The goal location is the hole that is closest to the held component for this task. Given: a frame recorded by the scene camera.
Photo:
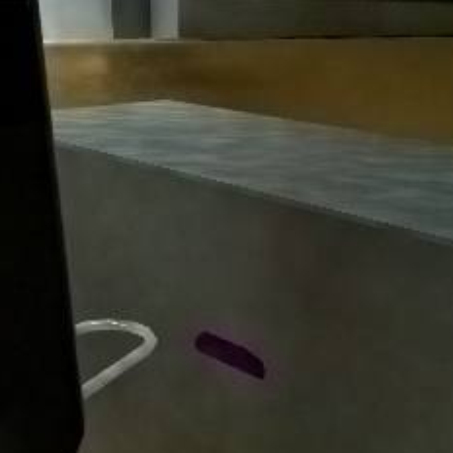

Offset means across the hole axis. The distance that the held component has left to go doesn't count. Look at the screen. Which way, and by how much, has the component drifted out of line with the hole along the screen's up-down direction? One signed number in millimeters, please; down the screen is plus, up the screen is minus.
-5.9 mm
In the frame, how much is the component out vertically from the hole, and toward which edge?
5.9 mm, toward the top edge
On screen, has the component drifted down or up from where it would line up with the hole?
Up
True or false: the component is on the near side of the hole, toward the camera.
True
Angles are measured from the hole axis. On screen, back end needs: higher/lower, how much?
Higher, 9°
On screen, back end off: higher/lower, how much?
Lower, 9°
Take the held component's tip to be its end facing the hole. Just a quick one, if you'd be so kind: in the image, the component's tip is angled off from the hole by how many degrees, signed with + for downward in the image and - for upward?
-9°
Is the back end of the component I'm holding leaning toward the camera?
Yes.
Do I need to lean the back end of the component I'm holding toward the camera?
No.
